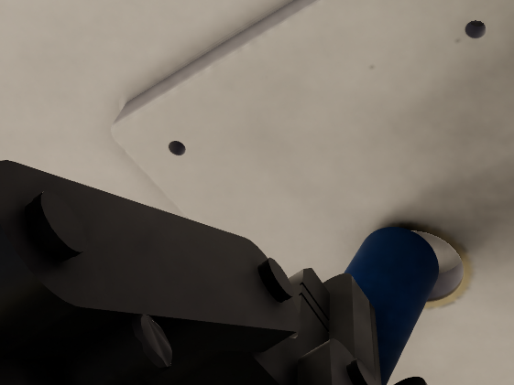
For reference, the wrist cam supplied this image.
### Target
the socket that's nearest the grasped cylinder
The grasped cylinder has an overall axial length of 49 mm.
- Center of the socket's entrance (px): [416, 267]
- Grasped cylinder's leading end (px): [399, 262]
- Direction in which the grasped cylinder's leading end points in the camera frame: [0.35, -0.42, 0.84]
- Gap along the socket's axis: 3 mm
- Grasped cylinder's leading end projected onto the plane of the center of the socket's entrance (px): [401, 252]
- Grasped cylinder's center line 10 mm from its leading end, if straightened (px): [391, 298]
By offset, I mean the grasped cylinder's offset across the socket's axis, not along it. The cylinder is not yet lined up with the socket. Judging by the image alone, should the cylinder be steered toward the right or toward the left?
Toward the right
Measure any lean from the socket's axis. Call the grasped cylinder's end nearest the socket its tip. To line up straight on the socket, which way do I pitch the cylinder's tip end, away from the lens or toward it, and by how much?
Toward the lens, 8.0°
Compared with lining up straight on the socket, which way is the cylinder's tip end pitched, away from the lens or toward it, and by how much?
Away from the lens, 8.0°
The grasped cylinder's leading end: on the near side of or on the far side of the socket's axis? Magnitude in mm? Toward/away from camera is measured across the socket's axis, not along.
Near side, 3 mm
